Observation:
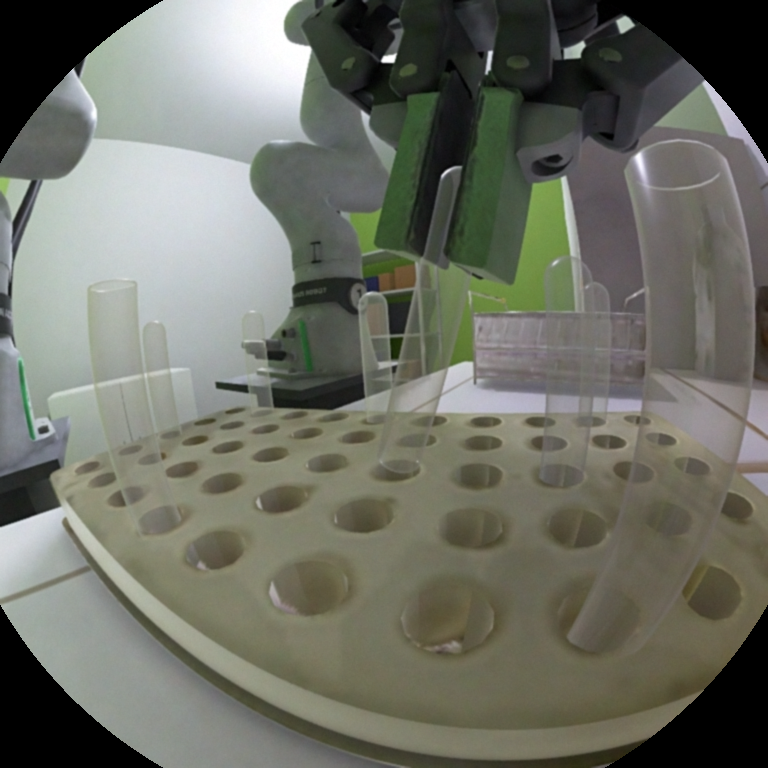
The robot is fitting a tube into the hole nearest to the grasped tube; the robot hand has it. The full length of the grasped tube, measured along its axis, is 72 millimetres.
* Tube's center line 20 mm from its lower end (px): [416, 389]
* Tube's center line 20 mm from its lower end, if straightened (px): [393, 384]
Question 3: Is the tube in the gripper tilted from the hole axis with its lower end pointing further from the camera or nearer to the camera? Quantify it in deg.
10° further
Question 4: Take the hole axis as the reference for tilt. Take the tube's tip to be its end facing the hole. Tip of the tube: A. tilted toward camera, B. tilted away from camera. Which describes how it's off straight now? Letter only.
B
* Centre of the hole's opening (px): [397, 469]
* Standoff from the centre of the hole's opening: 3 mm
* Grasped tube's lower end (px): [398, 460]
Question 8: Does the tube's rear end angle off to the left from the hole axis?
No
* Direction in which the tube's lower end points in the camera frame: [-0.20, 0.92, 0.34]
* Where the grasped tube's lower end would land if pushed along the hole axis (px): [398, 469]
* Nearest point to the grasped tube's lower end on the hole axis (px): [397, 460]
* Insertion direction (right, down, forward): [0.07, 0.98, 0.18]
